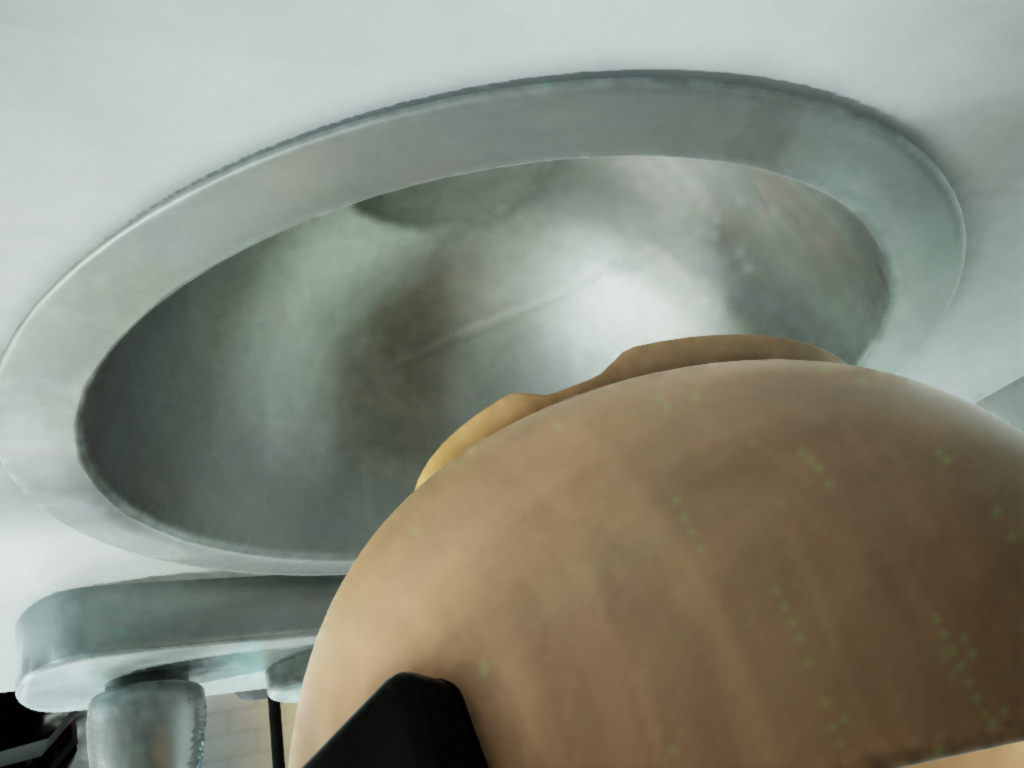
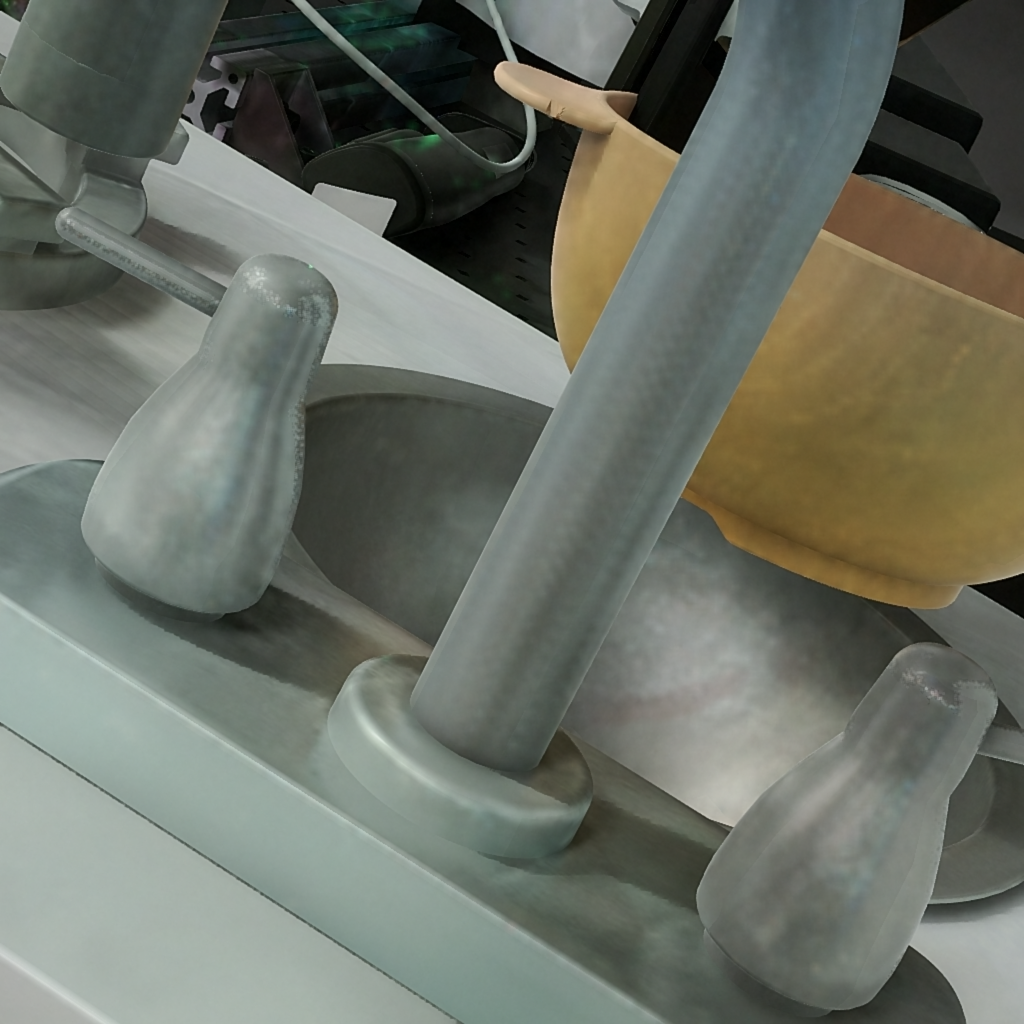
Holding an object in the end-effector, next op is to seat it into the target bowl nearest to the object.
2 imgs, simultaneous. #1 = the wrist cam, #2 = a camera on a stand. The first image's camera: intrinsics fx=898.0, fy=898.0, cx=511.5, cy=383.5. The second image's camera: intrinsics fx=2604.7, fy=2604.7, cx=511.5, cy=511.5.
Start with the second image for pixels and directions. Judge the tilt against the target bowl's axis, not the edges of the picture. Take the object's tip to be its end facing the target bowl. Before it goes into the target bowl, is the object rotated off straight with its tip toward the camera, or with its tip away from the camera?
It's rotated with its tip toward the camera.
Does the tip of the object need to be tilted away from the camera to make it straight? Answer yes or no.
yes
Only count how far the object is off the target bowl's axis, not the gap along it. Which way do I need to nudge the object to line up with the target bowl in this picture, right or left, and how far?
Left, 12.1 mm
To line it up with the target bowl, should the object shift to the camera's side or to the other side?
the camera's side
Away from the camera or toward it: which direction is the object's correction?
Toward the camera.
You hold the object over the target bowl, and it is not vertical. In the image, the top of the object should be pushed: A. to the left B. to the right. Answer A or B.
B
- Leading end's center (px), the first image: (639, 472)
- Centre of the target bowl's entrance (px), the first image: (503, 423)
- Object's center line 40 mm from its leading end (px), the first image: (716, 721)
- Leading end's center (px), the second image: (768, 511)
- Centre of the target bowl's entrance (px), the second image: (640, 605)
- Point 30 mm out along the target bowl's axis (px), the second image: (716, 465)
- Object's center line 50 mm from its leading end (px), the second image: (886, 265)
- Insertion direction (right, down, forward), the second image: [-0.42, 0.83, 0.36]
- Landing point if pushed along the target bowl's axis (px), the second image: (718, 600)
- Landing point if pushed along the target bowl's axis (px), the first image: (608, 367)
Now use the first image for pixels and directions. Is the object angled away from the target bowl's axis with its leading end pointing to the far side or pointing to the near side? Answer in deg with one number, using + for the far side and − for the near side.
7
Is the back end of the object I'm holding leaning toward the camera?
Yes.
